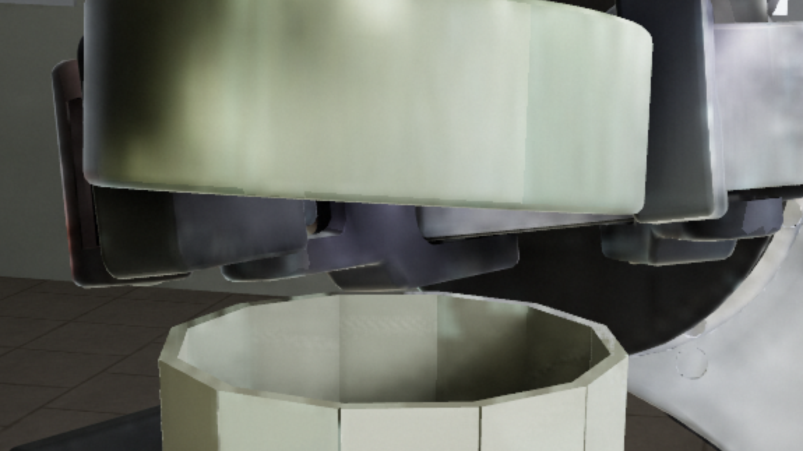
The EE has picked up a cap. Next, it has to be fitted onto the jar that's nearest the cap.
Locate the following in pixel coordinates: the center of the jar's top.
(395, 340)
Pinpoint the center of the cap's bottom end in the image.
(370, 200)
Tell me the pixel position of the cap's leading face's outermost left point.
(83, 184)
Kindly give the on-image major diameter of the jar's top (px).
463 px
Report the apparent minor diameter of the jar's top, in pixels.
118 px
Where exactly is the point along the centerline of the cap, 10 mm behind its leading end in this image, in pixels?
(374, 73)
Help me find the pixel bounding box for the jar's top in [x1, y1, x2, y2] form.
[159, 291, 622, 408]
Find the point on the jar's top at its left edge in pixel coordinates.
(157, 340)
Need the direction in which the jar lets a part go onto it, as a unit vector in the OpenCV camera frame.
[-0.04, 0.96, 0.28]
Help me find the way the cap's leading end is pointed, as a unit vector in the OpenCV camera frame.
[-0.05, 0.99, 0.12]
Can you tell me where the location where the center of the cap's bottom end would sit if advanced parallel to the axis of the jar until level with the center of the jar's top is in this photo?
(370, 344)
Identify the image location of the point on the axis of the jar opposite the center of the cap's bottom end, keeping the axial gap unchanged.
(395, 198)
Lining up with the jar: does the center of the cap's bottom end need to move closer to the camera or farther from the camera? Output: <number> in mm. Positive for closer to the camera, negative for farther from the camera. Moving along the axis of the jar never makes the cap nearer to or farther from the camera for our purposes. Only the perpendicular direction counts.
-1.0
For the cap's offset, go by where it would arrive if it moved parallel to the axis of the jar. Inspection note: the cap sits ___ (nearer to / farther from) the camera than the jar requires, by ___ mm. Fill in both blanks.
Nearer to, 1.0 mm
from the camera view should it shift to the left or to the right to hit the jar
to the right
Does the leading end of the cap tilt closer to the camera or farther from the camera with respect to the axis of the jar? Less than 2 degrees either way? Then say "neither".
Closer
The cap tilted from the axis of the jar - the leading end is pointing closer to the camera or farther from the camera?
Closer
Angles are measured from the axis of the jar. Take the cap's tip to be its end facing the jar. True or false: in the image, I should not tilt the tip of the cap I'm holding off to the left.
True
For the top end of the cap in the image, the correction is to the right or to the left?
left
